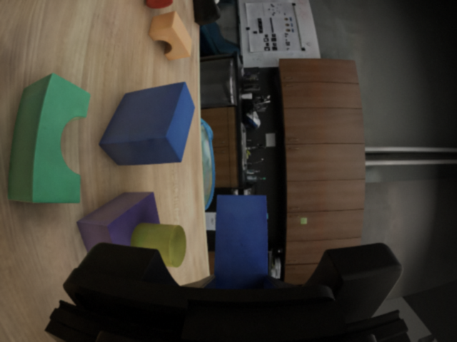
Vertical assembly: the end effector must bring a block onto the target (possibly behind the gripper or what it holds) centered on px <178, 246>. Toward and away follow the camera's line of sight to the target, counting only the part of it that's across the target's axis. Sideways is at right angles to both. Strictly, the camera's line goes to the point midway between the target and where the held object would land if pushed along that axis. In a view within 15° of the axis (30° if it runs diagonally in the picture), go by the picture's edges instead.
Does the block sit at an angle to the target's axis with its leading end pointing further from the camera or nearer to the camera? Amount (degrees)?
Nearer, 8°

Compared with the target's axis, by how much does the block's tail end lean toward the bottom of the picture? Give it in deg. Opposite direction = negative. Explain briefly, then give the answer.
Leading end at x=219, y=248
30 mm back along its center line: x=254, y=249
If it were straight, that would be at x=254, y=249
The difference has a component of 0.6 px toward the top of the picture
At about 1.16 px/mm, that's 0.6 / 1.16 = 0.5 mm
Its tail end leans asin(0.5 / 30) = 1° that way, so its leading end points toward the bottom of the picture
Final answer: -1
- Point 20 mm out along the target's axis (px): x=200, y=247
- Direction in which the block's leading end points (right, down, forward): [-1.00, 0.00, 0.05]
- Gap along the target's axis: 35.8 mm
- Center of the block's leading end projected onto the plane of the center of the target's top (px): x=180, y=246
